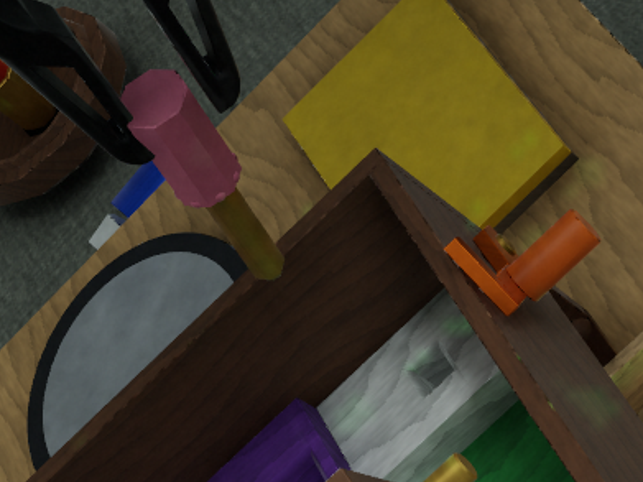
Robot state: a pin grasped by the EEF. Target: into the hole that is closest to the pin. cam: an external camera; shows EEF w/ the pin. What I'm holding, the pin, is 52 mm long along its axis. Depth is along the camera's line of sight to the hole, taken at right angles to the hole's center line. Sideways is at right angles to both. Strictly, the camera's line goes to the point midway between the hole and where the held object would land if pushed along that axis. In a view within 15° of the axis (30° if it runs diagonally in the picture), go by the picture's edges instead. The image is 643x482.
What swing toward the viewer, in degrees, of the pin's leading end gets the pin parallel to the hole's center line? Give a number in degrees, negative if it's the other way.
10
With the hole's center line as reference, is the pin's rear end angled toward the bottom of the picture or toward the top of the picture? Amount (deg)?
13° up
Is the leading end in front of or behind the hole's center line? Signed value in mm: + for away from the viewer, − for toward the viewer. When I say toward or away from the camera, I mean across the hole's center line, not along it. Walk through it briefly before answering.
Leading end at [273, 272], hole at [430, 368]
Gap along the axis ≈ 52.7 mm
Pushed straight in, it lands at [444, 386]
Its miss has a component of 22.1 px toward the viewer
Scale that way ≈ 3.89 px/mm
Offset = 22.1 / 3.89 = 5.7 mm
Answer: -5.7
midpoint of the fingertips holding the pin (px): [180, 138]
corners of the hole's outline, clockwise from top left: [405, 369], [436, 340], [454, 367], [423, 396]
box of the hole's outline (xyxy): [405, 340, 454, 396]
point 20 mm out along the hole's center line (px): [369, 327]
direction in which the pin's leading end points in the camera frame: [0.27, 0.51, 0.81]
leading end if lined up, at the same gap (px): [259, 253]
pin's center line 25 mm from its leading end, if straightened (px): [179, 210]
